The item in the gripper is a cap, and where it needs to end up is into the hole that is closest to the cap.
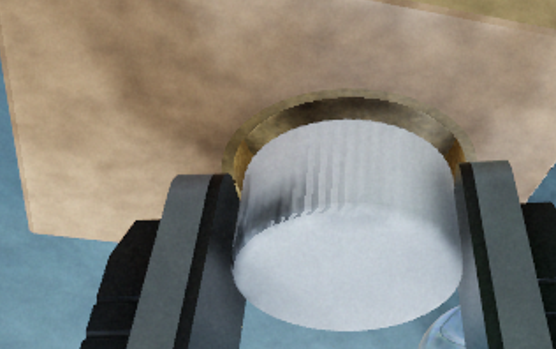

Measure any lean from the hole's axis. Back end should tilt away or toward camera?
away

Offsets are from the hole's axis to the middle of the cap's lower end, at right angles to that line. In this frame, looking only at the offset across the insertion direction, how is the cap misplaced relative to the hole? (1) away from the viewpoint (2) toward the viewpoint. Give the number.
2

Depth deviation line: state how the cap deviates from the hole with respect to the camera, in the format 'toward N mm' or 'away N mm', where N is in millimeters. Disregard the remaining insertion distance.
toward 3.7 mm
